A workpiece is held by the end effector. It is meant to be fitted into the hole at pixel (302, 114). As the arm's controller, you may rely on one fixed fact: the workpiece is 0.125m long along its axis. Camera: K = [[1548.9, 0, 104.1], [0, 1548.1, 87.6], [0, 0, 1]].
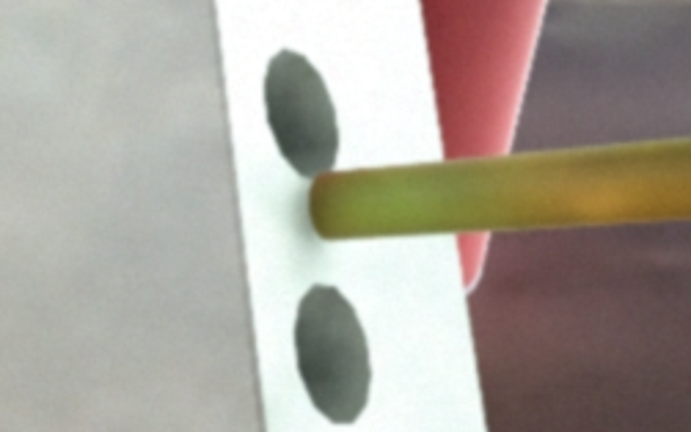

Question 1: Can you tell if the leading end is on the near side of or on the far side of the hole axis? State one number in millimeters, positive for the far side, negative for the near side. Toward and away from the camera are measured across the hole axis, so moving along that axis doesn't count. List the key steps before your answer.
Leading end at (326, 206), hole at (302, 114)
Gap along the axis ≈ 0.6 mm
Pushed straight in, it lands at (319, 208)
Its miss has a component of 7.1 px to the near side
Scale that way ≈ 5.88 px/mm
Offset = 7.1 / 5.88 = 1.2 mm
=> -1.2
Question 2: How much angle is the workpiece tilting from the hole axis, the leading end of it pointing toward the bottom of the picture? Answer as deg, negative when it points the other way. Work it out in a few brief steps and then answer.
Leading end at (326, 206)
20 mm back along its center line: (553, 188)
If it were straight, that would be at (547, 155)
The difference has a component of 34.2 px toward the bottom of the picture
At about 13.07 px/mm, that's 34.2 / 13.07 = 2.6 mm
Its rear end leans asin(2.6 / 20) = 7° that way, so its leading end points toward the top of the picture
=> -7
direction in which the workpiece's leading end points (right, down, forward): [-0.79, 0.12, 0.60]
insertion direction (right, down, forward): [-0.77, 0.25, 0.59]
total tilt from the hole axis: 8 degrees
